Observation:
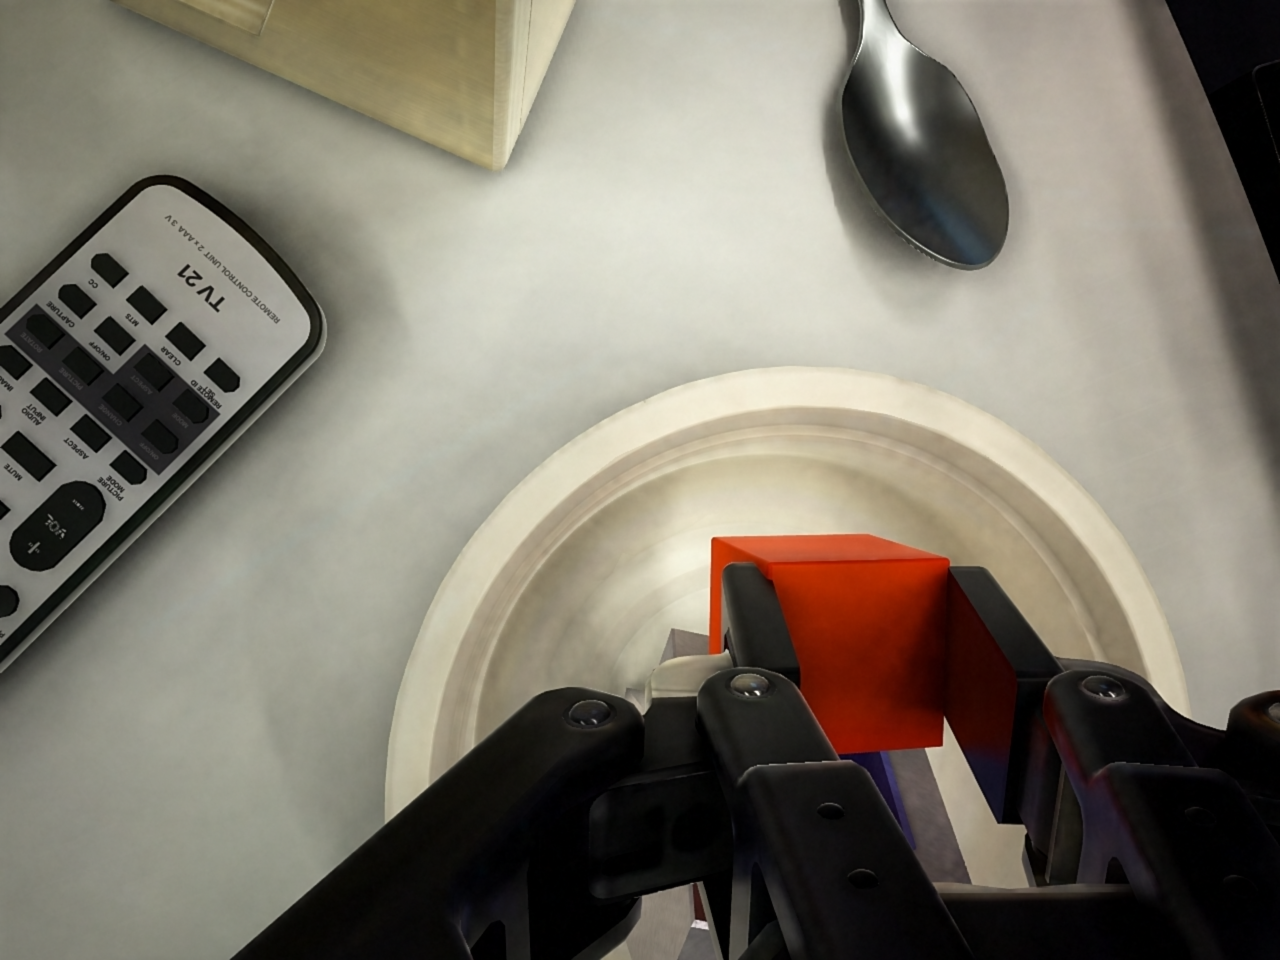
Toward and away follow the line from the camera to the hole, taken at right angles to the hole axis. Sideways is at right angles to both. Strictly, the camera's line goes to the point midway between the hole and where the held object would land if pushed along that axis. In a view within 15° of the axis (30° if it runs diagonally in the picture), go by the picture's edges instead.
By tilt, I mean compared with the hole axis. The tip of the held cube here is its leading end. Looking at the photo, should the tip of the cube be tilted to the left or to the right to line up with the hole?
To the left.

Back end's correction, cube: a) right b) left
a

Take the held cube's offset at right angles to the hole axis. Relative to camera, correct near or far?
Far

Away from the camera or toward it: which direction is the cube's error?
Toward the camera.

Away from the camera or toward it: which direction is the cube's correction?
Away from the camera.

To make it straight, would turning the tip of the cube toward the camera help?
No

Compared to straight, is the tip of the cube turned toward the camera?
Yes
